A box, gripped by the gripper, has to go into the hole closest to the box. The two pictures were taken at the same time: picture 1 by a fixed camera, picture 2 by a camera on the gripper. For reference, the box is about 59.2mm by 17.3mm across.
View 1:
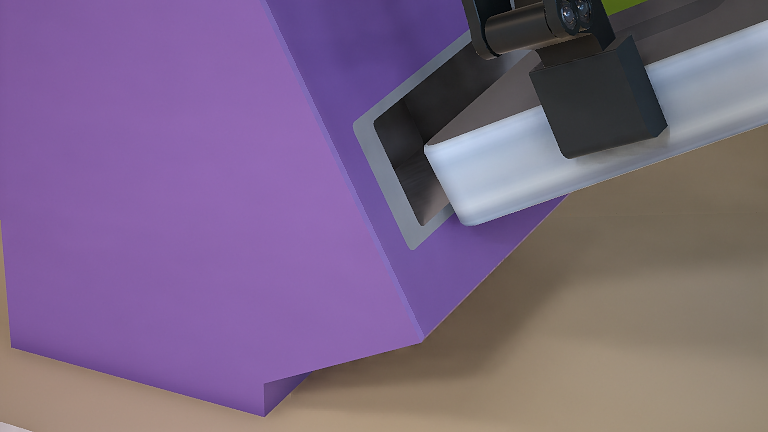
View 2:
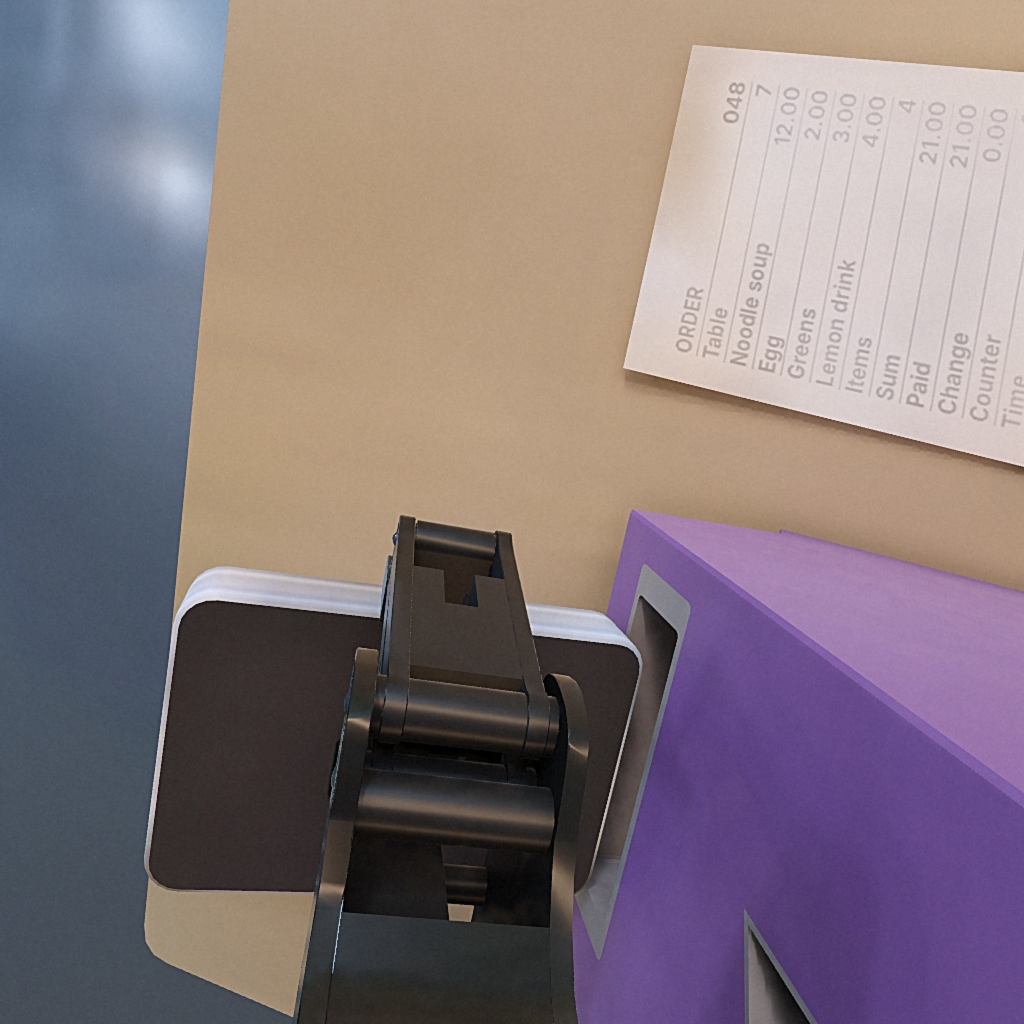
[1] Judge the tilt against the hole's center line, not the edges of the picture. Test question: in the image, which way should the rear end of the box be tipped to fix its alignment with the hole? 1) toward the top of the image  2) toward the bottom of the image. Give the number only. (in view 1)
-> 2
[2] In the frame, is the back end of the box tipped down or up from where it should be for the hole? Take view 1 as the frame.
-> up
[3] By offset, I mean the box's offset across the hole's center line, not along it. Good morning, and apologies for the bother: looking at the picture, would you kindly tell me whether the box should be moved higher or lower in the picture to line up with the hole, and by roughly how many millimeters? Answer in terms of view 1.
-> Higher, by 5.9 mm
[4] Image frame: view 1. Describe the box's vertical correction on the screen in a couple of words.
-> Move it up
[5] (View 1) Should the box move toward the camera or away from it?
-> toward
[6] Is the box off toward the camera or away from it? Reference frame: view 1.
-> away
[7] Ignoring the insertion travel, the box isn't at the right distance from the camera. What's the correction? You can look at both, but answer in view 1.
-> Bring it closer to the camera.
